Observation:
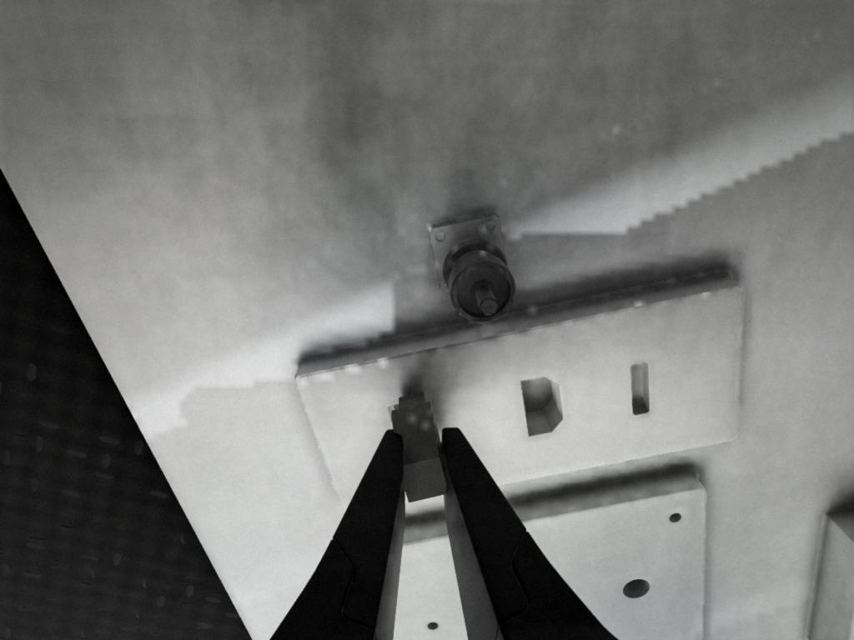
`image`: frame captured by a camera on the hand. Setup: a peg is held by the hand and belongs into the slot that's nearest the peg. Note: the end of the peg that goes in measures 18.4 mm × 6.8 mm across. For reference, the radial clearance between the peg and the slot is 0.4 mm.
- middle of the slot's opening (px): (408, 432)
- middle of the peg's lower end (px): (419, 424)
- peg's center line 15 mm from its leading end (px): (421, 454)
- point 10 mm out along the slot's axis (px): (409, 456)
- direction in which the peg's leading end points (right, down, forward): [-0.05, -0.30, 0.95]
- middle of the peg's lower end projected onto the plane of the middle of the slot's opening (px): (419, 418)
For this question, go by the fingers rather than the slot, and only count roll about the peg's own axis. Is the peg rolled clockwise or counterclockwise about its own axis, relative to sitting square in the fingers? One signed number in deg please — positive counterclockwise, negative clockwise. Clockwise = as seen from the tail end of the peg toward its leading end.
13
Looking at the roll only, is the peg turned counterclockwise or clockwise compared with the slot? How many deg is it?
1° counterclockwise
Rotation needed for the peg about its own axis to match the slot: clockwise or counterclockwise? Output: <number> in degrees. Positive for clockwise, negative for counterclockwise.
1
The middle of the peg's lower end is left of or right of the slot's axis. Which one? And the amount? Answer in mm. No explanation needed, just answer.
3.0 mm right
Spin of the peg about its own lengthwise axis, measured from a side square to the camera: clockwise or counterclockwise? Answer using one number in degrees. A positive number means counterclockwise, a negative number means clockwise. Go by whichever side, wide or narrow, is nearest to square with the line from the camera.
9
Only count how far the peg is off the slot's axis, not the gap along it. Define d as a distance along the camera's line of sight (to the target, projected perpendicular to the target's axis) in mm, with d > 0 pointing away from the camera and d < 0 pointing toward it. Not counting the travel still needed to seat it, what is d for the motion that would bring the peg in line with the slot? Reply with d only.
4.6
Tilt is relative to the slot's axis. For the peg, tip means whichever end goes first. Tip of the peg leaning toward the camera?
No
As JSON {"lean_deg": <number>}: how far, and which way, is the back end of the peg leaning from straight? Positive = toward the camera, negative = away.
{"lean_deg": 8}
